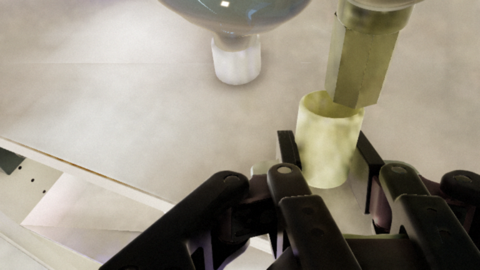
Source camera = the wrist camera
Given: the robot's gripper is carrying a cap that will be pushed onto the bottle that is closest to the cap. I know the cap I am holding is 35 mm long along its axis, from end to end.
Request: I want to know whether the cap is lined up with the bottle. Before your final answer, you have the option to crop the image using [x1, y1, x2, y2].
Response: [270, 40, 430, 200]
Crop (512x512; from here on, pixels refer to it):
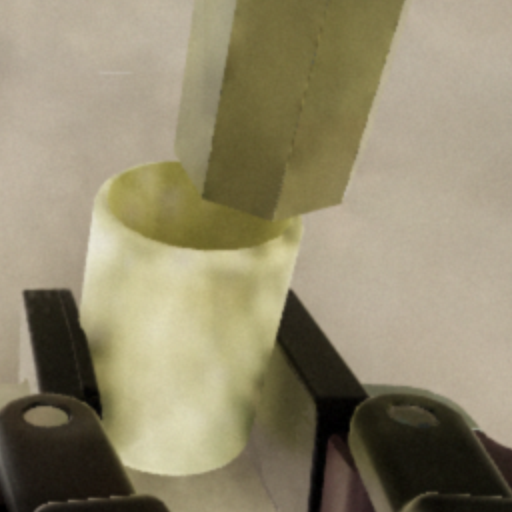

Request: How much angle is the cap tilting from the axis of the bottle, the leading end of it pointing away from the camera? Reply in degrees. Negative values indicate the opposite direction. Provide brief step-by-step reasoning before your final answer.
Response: Leading end at [198, 203]
30 mm back along its center line: [168, 395]
If it were straight, that would be at [173, 349]
The difference has a component of 51.6 px towards the camera
At about 5.83 px/mm, that's 51.6 / 5.83 = 8.9 mm
Its back end leans asin(8.9 / 30) = 17° that way, so its leading end points away from the camera
Final answer: 17

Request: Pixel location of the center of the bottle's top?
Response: [267, 155]

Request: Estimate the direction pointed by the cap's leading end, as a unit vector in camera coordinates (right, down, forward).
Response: [-0.01, -0.82, -0.57]

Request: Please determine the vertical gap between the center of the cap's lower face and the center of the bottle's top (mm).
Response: 9.0

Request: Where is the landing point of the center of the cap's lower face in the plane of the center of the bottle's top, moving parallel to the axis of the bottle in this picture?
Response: [207, 149]
